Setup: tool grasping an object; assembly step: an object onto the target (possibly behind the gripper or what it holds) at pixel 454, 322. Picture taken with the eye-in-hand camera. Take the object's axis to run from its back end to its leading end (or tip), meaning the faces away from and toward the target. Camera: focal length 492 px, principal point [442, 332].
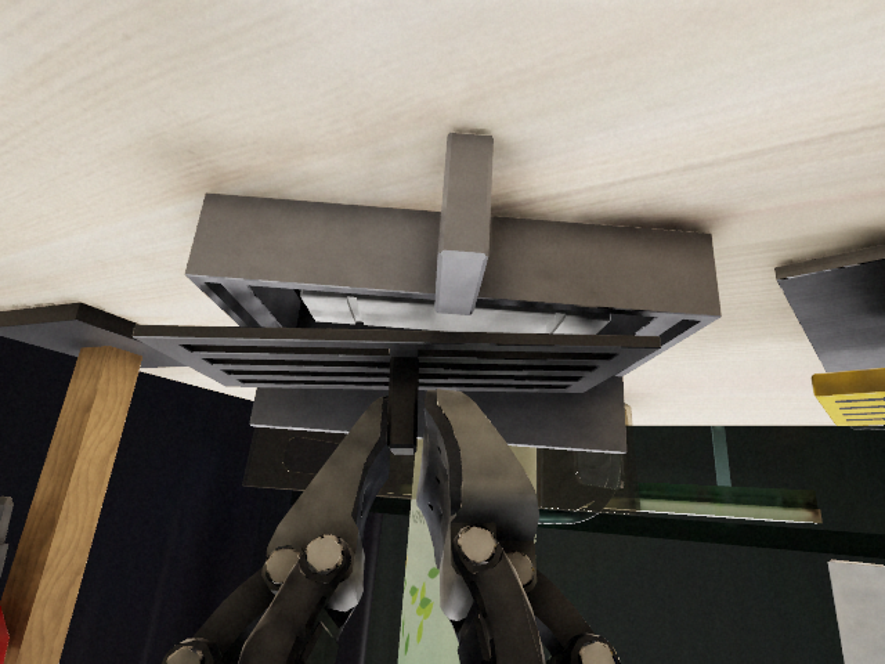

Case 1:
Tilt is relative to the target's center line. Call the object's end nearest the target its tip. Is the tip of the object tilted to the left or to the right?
The tip is tilted to the left.

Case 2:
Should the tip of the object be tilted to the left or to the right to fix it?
The tip should be tilted to the right.

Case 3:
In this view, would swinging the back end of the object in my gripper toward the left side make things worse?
No

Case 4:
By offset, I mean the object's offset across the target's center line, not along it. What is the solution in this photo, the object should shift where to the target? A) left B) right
B

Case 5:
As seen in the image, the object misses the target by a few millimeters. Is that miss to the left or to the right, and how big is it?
To the left, 14.3 mm

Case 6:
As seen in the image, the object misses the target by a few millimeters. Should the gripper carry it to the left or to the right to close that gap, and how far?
To the right, 14.3 mm

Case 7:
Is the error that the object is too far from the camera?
No

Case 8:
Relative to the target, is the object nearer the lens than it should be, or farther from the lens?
Nearer

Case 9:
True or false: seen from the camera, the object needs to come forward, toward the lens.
False
